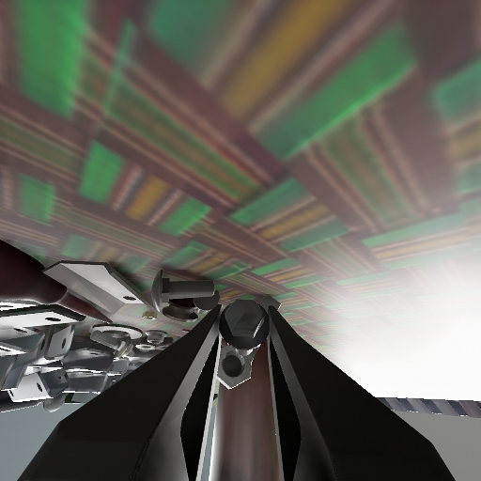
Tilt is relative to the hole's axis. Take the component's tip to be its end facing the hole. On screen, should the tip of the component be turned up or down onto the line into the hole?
up

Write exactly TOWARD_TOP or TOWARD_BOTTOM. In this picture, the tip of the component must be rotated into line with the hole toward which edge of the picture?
TOWARD_TOP

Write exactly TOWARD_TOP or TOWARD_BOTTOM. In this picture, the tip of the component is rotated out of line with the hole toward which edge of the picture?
TOWARD_BOTTOM

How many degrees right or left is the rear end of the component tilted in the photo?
5° left.

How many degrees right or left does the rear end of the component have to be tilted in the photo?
5° right.

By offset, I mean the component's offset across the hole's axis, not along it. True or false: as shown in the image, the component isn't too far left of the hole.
True

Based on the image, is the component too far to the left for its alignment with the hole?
No

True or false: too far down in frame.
False

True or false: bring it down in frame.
True

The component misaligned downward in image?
No
